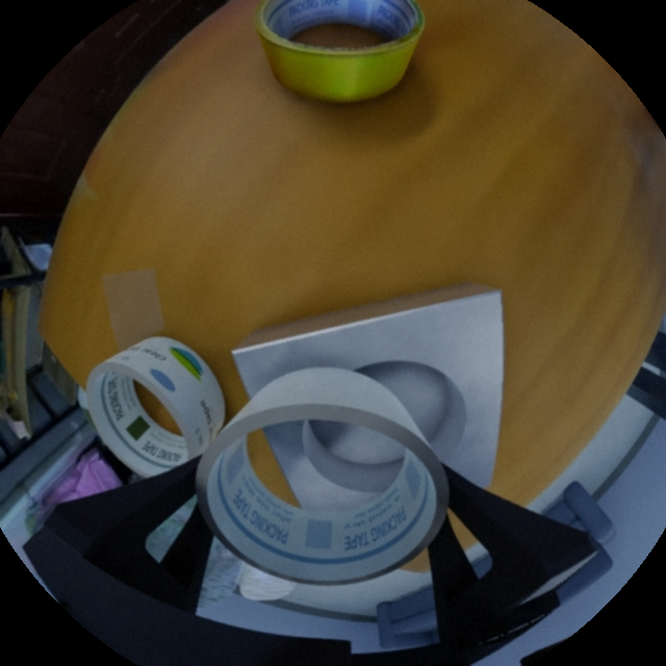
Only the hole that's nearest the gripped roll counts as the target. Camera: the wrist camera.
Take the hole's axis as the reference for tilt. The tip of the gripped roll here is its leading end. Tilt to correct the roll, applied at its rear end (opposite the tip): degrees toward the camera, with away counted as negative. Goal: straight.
-11°
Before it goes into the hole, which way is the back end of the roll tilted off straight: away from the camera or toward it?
The back end is tilted 11° toward the camera.
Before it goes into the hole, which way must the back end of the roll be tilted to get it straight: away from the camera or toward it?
The back end must be tilted 11° away from the camera.
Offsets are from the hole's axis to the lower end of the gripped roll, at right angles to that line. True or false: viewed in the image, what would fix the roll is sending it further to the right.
True
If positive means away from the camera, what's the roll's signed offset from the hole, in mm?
-6.8 mm
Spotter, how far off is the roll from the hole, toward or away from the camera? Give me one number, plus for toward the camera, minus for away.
+6.8 mm
